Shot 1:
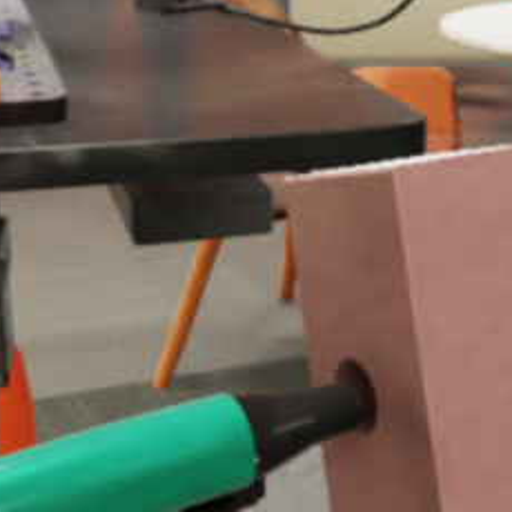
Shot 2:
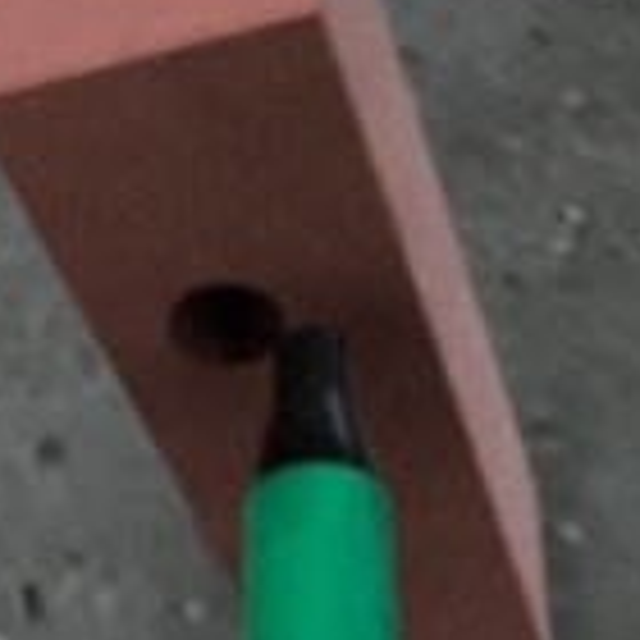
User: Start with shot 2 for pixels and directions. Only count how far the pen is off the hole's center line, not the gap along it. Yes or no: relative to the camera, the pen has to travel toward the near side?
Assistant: No

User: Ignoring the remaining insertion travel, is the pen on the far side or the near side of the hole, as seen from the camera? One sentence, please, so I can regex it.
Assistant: It is on the near side.

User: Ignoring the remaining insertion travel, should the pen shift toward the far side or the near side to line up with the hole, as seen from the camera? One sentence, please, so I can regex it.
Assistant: It should shift toward the far side.

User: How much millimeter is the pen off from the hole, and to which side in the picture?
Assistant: 7.5 mm to the right

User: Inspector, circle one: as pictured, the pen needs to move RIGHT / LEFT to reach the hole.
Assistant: Left
